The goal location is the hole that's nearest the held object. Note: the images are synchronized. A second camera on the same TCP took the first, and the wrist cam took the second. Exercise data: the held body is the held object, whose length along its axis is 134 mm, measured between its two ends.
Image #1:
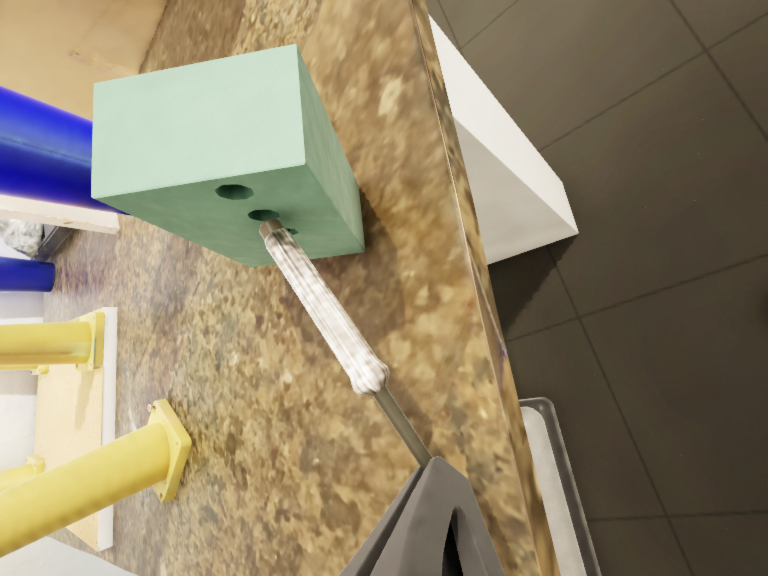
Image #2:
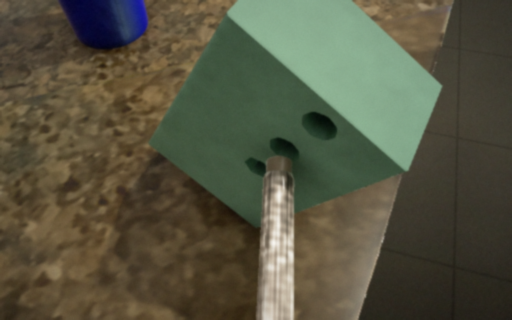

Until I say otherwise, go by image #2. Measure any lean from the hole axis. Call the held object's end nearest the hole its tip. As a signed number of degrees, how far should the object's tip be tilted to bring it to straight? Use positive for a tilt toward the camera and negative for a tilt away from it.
-7°

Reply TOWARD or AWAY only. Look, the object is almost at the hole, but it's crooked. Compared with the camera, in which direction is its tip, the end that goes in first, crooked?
TOWARD

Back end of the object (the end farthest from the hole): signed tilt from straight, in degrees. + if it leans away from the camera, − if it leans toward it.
7°

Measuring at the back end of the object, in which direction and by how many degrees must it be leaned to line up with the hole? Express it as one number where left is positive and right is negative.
+28°

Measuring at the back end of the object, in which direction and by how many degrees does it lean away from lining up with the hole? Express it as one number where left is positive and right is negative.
-28°

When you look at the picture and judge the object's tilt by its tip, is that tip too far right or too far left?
The tip is too far left.

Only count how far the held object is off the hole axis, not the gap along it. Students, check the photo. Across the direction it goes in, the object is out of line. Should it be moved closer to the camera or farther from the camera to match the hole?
Closer
